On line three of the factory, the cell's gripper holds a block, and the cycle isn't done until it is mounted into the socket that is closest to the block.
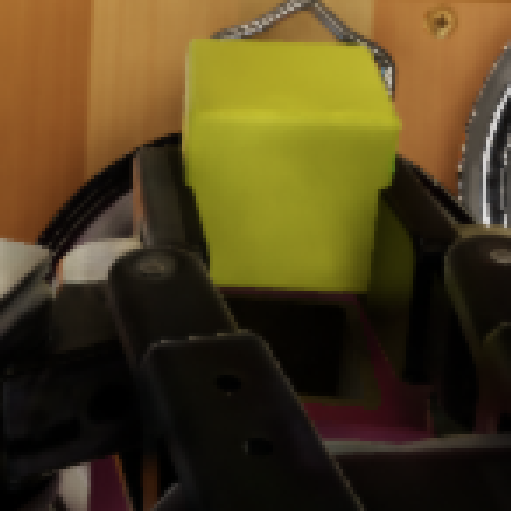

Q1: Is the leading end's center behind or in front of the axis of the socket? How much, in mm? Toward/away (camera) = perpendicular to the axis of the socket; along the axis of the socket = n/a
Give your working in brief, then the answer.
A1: Leading end at (269, 241), socket at (252, 340)
Gap along the axis ≈ 14.2 mm
Pushed straight in, it lands at (263, 321)
Its miss has a component of 20.3 px away from the viewer
Scale that way ≈ 2.69 px/mm
Offset = 20.3 / 2.69 = 7.5 mm
So: Behind, 7.5 mm

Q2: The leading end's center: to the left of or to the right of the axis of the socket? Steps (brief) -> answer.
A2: Leading end at (269, 241), socket at (252, 340)
Gap along the axis ≈ 14.2 mm
Pushed straight in, it lands at (263, 321)
Its miss has a component of 9.4 px to the right
Scale that way ≈ 6.26 px/mm
Offset = 9.4 / 6.26 = 1.5 mm
So: Right

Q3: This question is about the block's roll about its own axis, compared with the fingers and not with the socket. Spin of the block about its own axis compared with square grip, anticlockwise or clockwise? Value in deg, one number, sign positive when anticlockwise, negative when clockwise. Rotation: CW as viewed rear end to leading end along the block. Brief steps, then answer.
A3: Across its leading end, its midline runs from (179, 236) to (360, 245)
Square in the fingers, that would run from (179, 241) to (358, 240)
So it's rolled about 6° clockwise
So: -6

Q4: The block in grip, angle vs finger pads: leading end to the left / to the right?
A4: Left

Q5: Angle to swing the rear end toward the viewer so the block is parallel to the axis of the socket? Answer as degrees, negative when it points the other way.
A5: -10

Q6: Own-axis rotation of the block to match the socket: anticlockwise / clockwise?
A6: Clockwise

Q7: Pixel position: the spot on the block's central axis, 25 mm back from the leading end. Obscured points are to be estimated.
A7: (284, 99)

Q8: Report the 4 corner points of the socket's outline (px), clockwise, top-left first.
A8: (159, 292), (344, 306), (366, 400), (144, 381)

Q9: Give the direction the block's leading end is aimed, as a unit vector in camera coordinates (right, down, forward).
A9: [-0.02, 0.89, 0.45]

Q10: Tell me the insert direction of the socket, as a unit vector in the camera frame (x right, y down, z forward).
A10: [-0.02, 0.96, 0.28]

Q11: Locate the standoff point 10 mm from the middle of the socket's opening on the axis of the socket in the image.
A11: (256, 282)

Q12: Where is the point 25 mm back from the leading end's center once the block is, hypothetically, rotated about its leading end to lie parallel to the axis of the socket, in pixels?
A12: (280, 89)

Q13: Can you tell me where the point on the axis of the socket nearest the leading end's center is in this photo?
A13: (258, 257)
